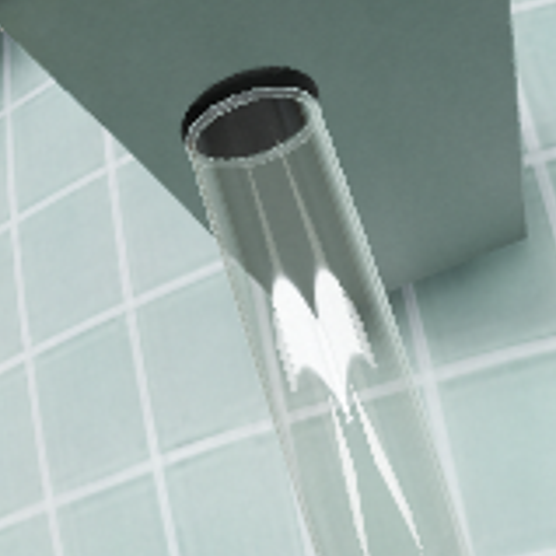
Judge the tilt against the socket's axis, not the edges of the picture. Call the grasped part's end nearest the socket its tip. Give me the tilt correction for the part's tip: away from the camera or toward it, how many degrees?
Away from the camera, 5°
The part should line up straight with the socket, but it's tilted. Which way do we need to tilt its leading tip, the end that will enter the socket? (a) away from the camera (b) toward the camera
a
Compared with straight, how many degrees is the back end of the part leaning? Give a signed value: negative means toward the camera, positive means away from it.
+5°
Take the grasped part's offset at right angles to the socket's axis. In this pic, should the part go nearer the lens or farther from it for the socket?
Farther
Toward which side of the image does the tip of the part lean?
Right
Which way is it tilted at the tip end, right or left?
right
